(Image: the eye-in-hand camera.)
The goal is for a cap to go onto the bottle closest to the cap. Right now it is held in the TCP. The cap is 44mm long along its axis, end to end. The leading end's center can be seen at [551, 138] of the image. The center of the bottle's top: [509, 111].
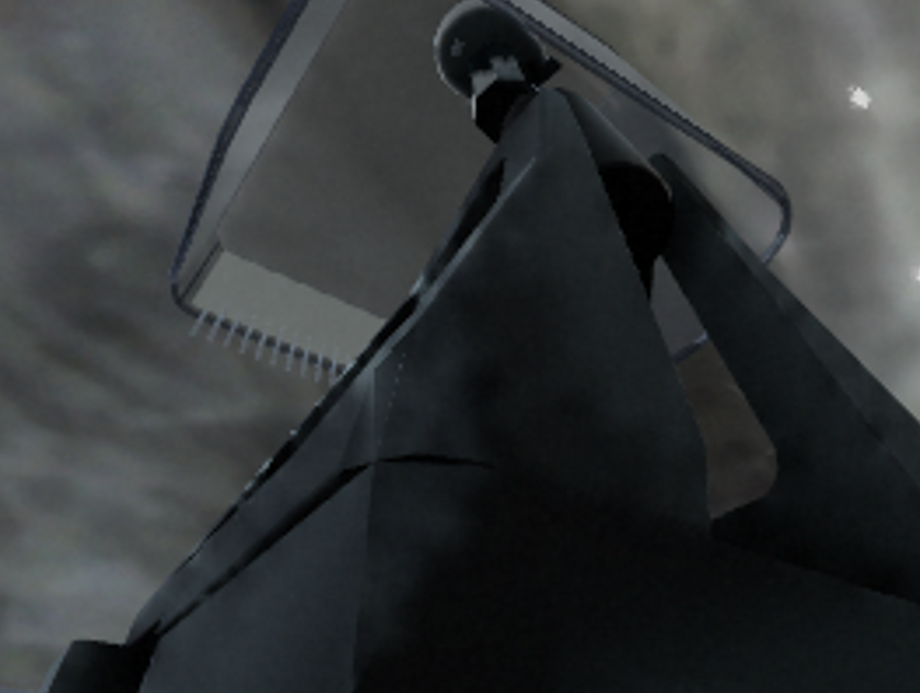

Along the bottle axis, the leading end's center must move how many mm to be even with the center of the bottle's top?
Can't tell exactly at this size: roughly 16 to 32 mm. A closer look would settle it.
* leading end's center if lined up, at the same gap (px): [518, 138]
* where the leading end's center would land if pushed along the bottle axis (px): [538, 111]

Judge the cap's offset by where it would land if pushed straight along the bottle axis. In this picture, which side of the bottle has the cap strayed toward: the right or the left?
It has strayed toward the right.

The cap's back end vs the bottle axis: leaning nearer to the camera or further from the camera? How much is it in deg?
Unclear from this view: probably between 20° nearer and 11° further. A closer look or another angle would help.

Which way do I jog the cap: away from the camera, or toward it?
toward

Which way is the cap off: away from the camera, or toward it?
away

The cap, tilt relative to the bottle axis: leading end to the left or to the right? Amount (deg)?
Hard to tell from this view: somewhere between 13° left and 18° right. A closer look or another angle would help.
